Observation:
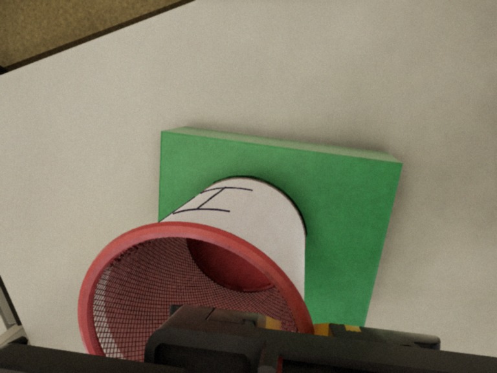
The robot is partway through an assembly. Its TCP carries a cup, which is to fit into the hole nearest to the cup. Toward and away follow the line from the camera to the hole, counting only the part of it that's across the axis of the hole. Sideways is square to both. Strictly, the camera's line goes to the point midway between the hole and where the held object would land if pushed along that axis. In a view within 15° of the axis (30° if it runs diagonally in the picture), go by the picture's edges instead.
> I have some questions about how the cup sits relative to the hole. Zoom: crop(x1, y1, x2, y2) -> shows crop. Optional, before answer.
crop(110, 100, 360, 350)
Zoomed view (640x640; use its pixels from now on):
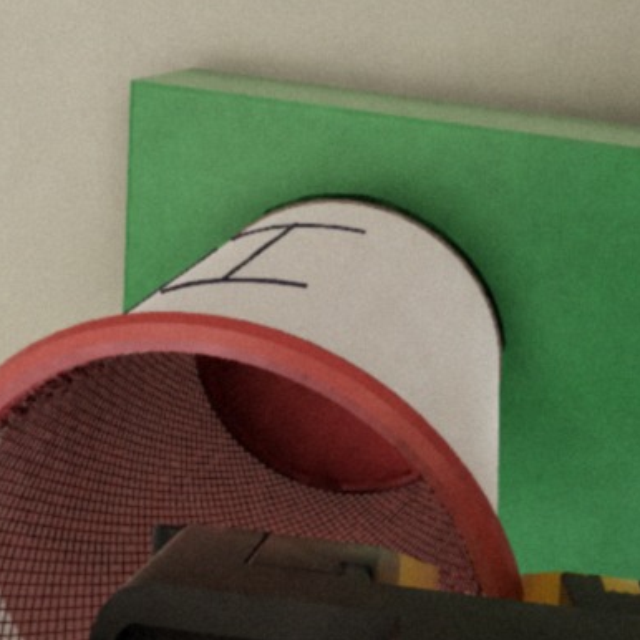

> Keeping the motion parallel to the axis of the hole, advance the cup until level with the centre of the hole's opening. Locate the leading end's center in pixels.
(350, 335)

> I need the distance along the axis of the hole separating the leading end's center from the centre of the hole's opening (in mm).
11

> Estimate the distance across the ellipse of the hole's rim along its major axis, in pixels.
317

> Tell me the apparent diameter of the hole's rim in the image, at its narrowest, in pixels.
286

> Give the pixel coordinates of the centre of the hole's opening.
(344, 348)

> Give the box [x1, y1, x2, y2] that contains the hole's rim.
[195, 193, 505, 490]

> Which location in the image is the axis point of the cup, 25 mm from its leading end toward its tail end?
(319, 395)

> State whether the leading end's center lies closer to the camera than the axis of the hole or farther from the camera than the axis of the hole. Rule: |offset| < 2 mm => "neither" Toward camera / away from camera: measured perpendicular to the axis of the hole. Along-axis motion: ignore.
Closer

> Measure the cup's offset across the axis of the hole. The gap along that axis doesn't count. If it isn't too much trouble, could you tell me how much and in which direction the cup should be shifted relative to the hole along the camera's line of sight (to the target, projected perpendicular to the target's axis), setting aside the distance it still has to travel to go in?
4 mm away from the camera

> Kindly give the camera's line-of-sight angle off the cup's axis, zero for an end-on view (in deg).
26
